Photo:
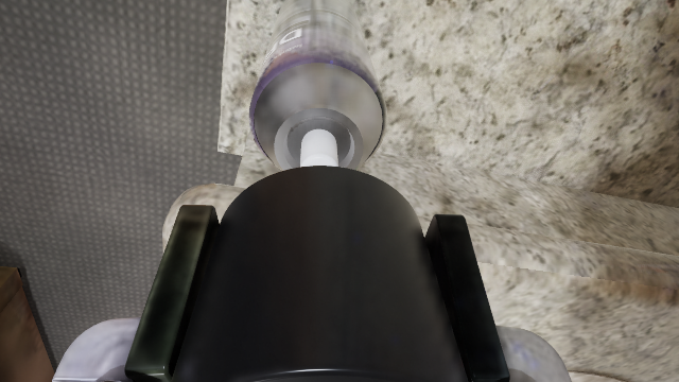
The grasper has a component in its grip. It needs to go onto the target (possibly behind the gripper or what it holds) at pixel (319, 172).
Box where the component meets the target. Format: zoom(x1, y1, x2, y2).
zoom(190, 50, 500, 360)
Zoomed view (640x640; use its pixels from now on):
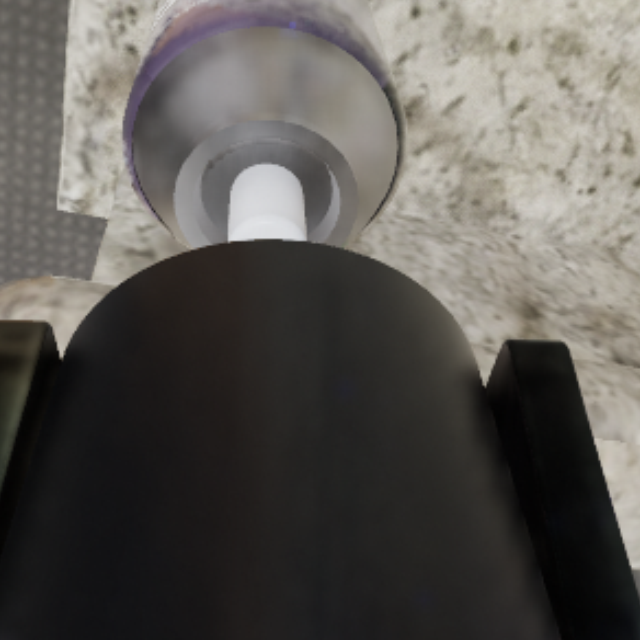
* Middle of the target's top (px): x=267, y=253
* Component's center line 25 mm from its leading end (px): x=272, y=594
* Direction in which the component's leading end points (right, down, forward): [-0.04, -0.59, 0.81]
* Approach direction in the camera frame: [-0.05, -0.60, 0.80]
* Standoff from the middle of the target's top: 29.3 mm
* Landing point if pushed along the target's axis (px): x=269, y=274
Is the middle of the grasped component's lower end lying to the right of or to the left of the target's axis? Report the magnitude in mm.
Right, 0.2 mm
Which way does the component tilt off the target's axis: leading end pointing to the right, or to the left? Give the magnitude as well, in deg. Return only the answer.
0 degrees
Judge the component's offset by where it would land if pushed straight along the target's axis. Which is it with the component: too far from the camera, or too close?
Too far from the camera, 3.8 mm.
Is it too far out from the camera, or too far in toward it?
Too far out from the camera, 3.8 mm.
